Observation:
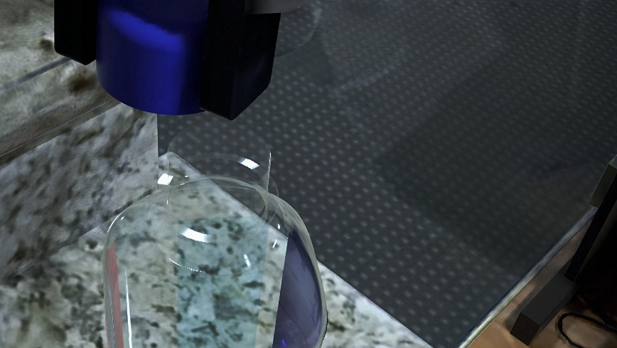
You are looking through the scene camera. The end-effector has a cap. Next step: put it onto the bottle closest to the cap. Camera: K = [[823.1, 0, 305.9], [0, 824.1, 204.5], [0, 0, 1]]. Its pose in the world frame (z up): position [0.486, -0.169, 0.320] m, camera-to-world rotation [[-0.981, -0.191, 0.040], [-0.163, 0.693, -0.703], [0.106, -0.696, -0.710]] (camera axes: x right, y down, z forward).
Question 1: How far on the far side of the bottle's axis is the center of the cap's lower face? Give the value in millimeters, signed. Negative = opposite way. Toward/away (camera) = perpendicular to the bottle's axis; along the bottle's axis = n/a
1.5
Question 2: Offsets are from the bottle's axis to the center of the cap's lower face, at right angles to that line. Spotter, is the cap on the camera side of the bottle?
No
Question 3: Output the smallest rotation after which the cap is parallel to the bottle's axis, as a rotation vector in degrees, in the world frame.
[-4, 3, 0]
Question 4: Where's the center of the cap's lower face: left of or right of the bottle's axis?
Left
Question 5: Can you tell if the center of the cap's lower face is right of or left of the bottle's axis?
Left
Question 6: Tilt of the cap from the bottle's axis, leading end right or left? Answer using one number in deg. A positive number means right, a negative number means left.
-4
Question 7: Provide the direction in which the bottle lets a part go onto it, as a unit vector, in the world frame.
[0.00, 0.00, -1.00]
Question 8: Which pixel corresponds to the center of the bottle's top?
x=219, y=154
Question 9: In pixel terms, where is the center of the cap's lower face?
x=167, y=74
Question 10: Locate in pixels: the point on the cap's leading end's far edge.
x=169, y=37
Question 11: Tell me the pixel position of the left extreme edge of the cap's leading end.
x=96, y=67
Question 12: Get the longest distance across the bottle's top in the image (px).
104 px
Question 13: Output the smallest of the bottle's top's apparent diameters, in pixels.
69 px
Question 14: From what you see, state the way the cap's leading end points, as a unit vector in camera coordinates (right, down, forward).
[-0.17, 0.73, 0.66]
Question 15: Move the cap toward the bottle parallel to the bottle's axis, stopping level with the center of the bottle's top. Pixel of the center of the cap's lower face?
x=168, y=149
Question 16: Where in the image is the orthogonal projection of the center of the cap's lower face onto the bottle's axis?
x=222, y=80
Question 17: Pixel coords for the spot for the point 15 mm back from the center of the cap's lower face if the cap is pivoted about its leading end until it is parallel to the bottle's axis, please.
x=166, y=17
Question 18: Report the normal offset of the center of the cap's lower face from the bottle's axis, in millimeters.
12.5 mm
